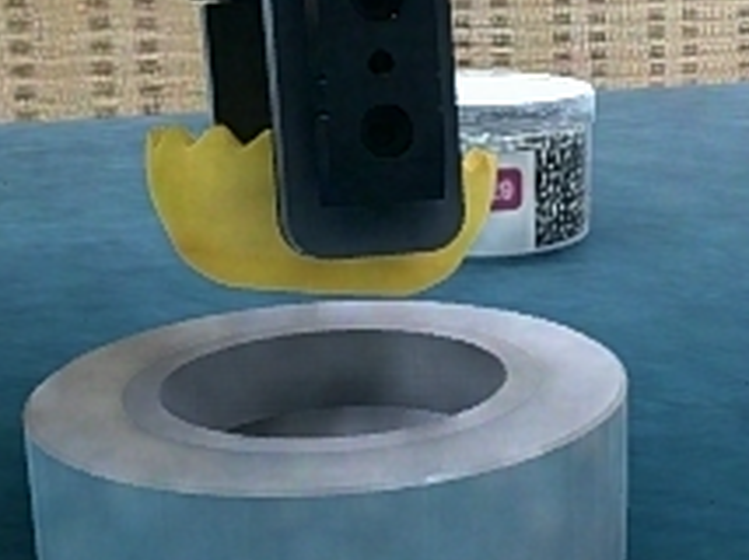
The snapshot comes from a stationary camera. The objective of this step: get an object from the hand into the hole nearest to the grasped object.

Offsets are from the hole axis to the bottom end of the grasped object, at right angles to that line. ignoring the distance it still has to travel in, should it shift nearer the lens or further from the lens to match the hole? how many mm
nearer the lens, 6.5 mm
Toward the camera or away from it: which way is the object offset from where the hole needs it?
Away
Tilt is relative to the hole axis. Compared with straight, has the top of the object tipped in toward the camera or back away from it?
It has tipped 13 degrees back away from the camera.
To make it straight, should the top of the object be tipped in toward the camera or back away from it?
It should be tipped 13 degrees in toward the camera.
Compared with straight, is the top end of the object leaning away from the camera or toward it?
Away
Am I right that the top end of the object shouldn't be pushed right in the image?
Yes
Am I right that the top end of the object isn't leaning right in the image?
No
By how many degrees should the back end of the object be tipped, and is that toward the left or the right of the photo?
6°, toward the left.
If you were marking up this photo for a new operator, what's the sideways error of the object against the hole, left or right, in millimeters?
Left, 1.9 mm
